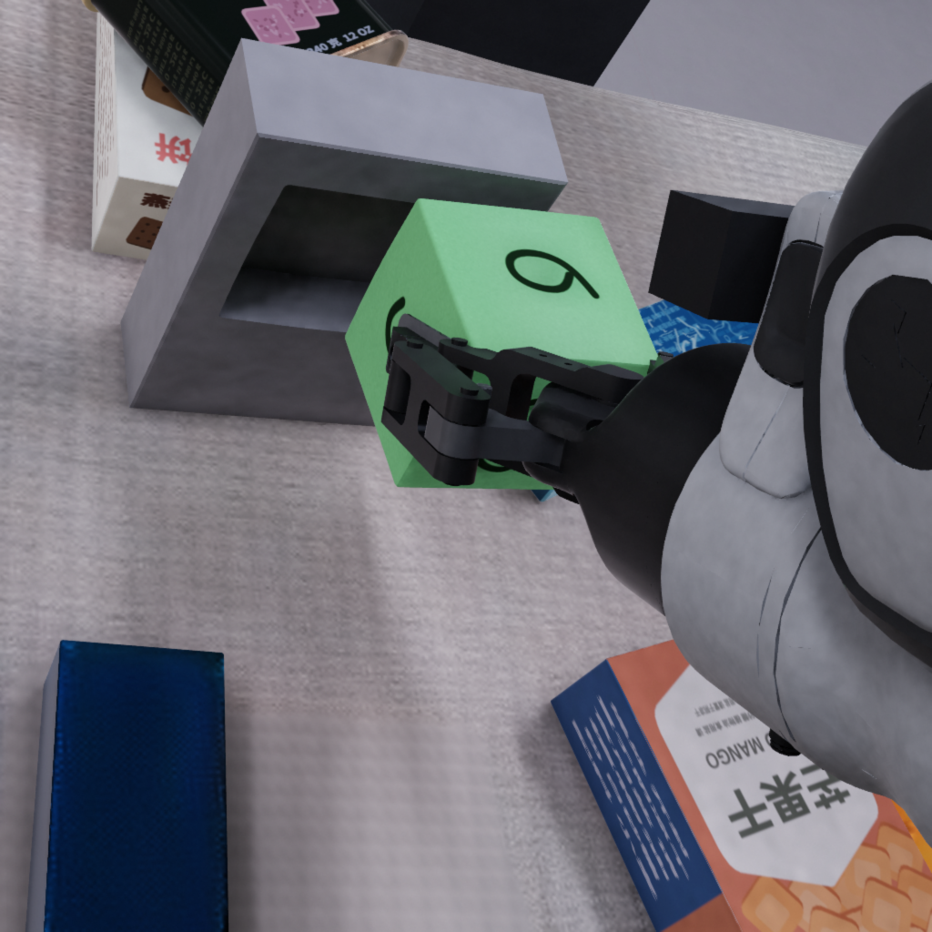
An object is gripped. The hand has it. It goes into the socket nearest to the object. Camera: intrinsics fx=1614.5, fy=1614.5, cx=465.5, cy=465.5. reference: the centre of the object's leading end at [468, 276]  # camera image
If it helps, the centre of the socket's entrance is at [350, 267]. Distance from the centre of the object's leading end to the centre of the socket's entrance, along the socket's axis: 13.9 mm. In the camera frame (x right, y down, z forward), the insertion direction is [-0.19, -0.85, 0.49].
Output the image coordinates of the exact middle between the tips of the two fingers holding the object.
[495, 351]
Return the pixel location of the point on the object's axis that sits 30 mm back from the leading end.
[492, 341]
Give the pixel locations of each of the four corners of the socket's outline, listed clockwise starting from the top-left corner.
[282, 183], [490, 214], [408, 338], [215, 318]
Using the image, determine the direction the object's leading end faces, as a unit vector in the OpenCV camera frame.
[-0.27, -0.79, 0.55]
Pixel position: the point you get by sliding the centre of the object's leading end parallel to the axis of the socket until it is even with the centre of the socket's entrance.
[460, 245]
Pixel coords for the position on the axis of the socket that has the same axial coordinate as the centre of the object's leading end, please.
[356, 299]
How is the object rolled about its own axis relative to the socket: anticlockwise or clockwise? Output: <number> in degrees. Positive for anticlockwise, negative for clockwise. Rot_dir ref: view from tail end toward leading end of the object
-1
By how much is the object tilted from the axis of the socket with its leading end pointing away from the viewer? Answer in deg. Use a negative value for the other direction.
+4
